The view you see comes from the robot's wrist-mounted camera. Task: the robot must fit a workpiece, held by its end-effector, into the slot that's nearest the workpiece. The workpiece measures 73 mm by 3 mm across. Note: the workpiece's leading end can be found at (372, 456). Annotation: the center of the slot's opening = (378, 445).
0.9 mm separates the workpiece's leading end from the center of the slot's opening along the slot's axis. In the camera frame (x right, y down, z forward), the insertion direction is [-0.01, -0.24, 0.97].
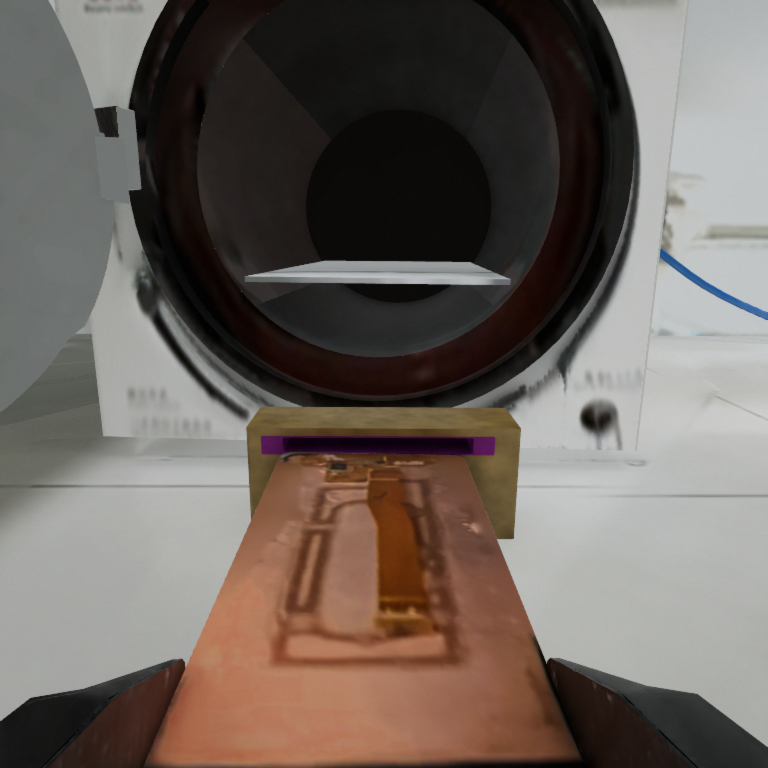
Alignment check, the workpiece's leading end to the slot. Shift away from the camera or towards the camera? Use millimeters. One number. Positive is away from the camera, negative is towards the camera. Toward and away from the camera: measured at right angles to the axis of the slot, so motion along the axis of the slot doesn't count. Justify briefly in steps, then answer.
Leading end at (372, 456), slot at (378, 445)
Gap along the axis ≈ 0.9 mm
Pushed straight in, it lands at (372, 455)
Its miss has a component of 10.3 px away from the camera
Scale that way ≈ 2.35 px/mm
Offset = 10.3 / 2.35 = 4.4 mm
=> -4.4
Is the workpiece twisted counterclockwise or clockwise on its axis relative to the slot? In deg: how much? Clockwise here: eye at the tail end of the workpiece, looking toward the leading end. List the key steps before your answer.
Across its leading end, its midline runs from (286, 455) to (457, 458)
Matched to the slot, that would run from (286, 456) to (457, 456)
So it's rolled about 1° clockwise
=> clockwise, 1 deg
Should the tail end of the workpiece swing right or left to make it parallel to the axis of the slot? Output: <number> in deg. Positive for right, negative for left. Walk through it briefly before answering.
Leading end at (372, 456)
50 mm back along its center line: (371, 513)
If it were straight, that would be at (370, 513)
The difference has a component of 1.2 px right
At about 3.14 px/mm, that's 1.2 / 3.14 = 0.4 mm
Its tail end leans asin(0.4 / 50) = 0° that way
=> 0
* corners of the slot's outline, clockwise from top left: (282, 437), (473, 438), (473, 453), (283, 452)
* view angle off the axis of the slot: 20 deg
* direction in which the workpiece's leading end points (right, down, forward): [-0.01, -0.24, 0.97]
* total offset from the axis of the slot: 4.9 mm
